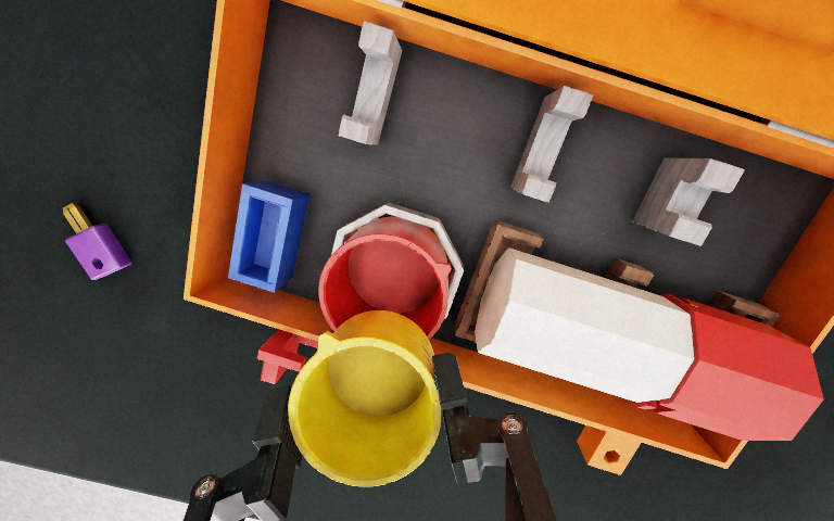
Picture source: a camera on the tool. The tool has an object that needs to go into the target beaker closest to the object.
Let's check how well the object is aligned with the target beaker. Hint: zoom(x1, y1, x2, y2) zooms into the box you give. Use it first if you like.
zoom(190, 141, 570, 521)
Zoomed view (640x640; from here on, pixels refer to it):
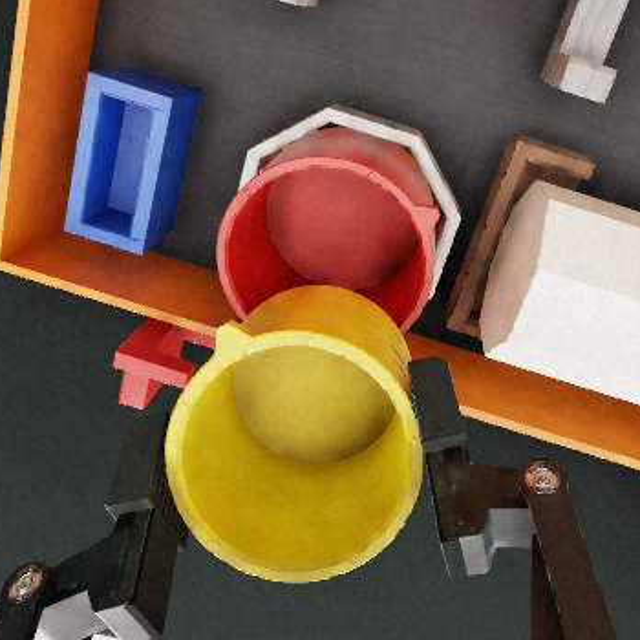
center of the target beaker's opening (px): (323, 264)
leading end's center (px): (318, 377)
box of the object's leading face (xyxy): [225, 285, 412, 468]
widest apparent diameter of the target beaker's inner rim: 201 px
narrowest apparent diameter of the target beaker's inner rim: 183 px
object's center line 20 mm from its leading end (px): (309, 408)
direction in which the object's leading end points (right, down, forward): [0.00, -0.06, 1.00]
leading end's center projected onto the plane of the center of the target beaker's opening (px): (323, 361)
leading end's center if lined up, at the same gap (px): (318, 276)
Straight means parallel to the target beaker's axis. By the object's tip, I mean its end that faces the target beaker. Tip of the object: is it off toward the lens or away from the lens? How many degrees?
Away from the lens, 13.9°
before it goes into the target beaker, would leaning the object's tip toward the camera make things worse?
no
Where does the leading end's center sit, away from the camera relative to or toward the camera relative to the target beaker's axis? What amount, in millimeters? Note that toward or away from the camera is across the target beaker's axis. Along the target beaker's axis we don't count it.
27 mm away
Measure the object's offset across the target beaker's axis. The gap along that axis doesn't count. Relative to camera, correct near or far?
Near
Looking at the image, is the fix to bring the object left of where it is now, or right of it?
The fix is to bring it left.
